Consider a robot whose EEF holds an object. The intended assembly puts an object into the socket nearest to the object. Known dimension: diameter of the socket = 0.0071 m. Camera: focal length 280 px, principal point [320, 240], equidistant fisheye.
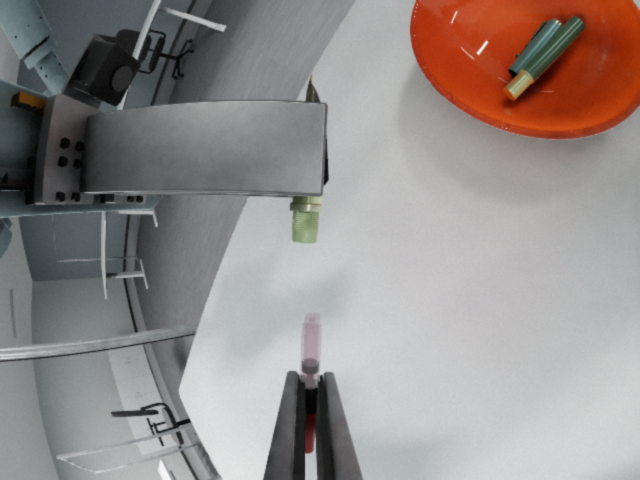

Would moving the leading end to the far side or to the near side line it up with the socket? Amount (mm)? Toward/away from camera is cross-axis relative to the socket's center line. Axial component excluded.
Can't tell exactly from this view: somewhere between 5.0 mm to the near side and 7.0 mm to the far side. I'd look again from closer, or from another side.
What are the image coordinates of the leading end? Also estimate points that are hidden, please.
[312, 315]
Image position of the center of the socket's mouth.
[304, 241]
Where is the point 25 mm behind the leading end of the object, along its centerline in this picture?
[310, 374]
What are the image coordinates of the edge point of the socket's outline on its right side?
[315, 242]
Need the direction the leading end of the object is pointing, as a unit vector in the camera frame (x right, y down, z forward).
[0.05, -0.99, -0.12]
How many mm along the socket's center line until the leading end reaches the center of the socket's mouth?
25.3 mm
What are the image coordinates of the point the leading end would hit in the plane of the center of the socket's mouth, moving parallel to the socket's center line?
[316, 243]
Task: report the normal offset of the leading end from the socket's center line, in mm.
4.9
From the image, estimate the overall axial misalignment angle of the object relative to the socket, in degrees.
1.4
